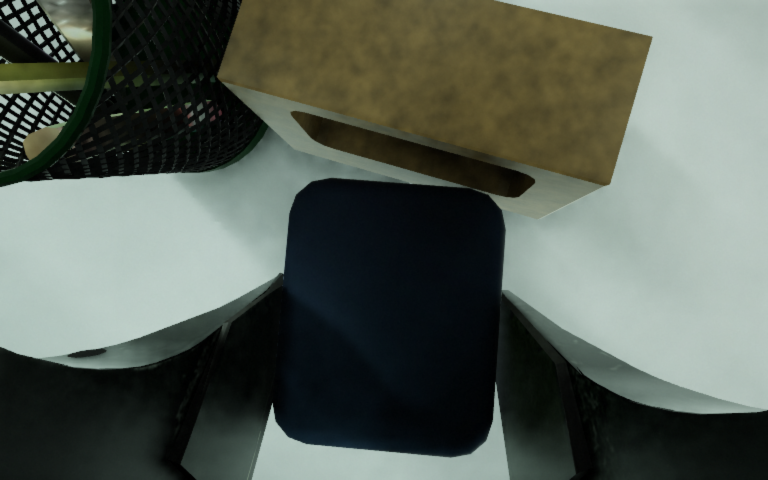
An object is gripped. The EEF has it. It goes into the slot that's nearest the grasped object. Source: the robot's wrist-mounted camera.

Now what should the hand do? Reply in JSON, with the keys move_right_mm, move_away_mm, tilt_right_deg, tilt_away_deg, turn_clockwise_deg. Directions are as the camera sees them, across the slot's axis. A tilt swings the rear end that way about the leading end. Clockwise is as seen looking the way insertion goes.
{"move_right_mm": 0.5, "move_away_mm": -14.9, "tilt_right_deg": -13, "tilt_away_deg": 0, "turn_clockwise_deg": -5}

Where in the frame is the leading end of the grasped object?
[399, 187]

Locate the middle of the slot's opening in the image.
[410, 157]

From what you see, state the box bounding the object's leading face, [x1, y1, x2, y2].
[311, 173, 490, 199]

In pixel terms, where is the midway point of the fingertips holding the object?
[391, 279]

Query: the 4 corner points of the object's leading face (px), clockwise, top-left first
[311, 173], [490, 187], [474, 199], [325, 188]

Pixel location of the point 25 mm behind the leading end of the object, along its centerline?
[393, 264]

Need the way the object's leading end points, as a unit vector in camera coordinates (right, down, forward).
[0.08, -1.00, 0.05]

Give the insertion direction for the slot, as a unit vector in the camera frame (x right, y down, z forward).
[0.30, -0.95, 0.04]

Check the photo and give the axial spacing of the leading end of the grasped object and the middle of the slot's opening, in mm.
7

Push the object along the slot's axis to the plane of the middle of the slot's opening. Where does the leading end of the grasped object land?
[405, 167]
